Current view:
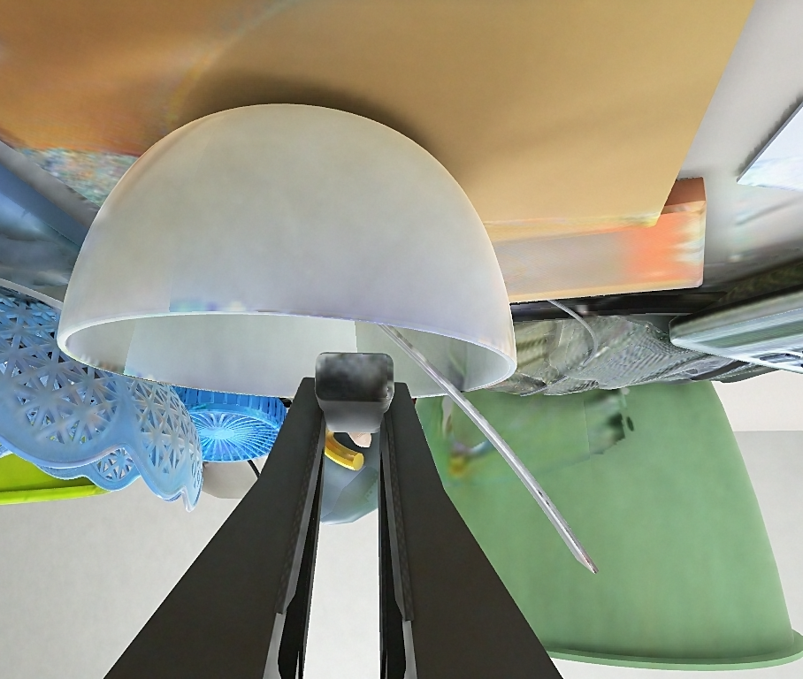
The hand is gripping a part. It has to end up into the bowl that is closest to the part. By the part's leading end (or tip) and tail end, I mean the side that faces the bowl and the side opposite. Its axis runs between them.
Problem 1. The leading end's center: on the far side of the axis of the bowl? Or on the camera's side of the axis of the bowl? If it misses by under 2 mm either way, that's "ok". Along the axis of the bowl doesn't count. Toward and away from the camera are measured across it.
camera's side

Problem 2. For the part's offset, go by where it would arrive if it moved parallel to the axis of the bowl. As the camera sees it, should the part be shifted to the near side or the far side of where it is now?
the far side

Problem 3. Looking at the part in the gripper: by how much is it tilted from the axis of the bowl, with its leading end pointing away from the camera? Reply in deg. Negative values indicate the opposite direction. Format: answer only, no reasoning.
2

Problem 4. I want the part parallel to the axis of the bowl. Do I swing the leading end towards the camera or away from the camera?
towards

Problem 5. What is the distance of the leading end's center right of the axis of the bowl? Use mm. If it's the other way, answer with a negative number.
13.4

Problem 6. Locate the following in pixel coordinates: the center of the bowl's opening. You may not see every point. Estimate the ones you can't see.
(296, 370)

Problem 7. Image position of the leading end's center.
(354, 379)

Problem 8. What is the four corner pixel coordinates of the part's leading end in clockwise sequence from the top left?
(315, 349), (393, 351), (380, 399), (326, 398)

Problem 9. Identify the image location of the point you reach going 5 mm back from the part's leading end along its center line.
(353, 401)

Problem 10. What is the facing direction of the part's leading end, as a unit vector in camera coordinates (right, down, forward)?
[0.02, -0.96, 0.27]

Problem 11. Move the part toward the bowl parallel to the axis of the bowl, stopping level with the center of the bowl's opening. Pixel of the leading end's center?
(354, 360)

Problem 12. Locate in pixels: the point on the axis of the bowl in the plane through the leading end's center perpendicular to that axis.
(295, 387)
